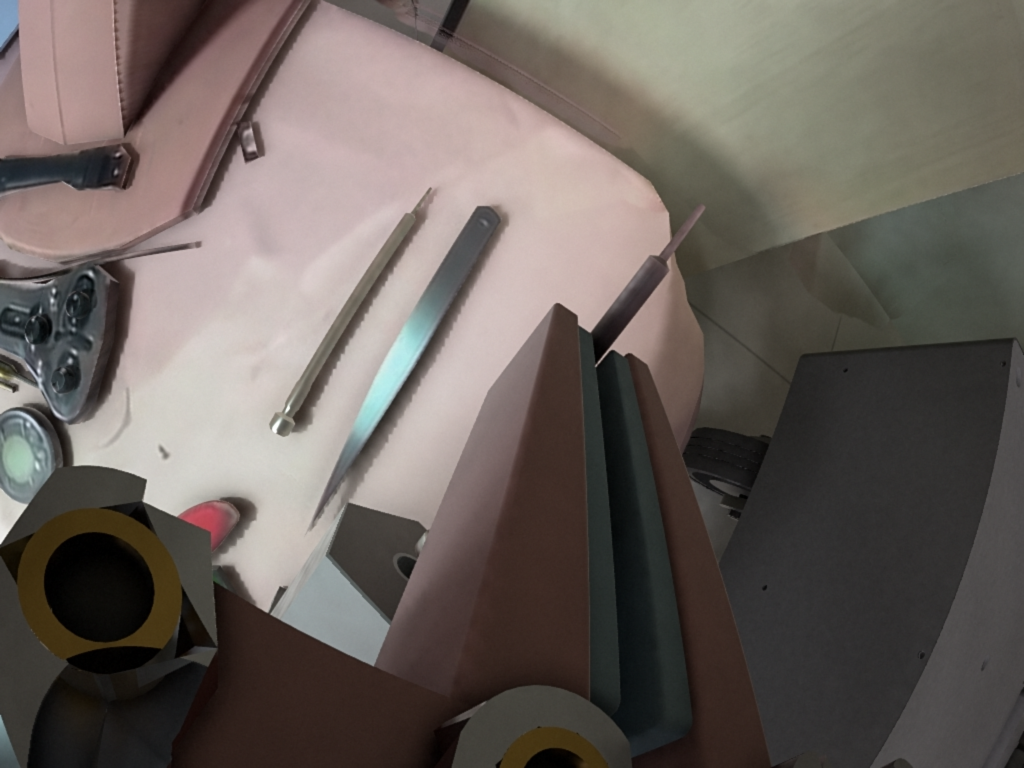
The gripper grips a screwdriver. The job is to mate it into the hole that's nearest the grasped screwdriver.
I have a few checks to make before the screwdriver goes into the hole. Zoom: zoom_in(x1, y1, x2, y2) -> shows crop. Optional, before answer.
zoom_in(370, 500, 470, 600)
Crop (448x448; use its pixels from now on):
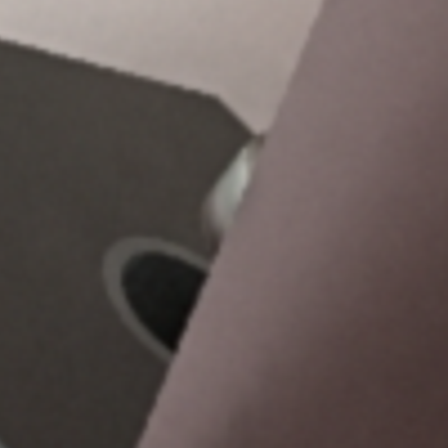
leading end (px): [253, 249]
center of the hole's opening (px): [192, 313]
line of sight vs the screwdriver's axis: 50°
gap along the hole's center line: 4.7 mm
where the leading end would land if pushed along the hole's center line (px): [198, 315]
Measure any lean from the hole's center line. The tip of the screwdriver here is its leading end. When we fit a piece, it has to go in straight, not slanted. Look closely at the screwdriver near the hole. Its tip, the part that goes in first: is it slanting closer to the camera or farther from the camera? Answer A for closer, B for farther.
B
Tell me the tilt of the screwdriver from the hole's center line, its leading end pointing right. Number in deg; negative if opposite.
0
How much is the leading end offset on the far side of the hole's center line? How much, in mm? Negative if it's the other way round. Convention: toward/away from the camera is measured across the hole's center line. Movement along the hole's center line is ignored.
+0.2
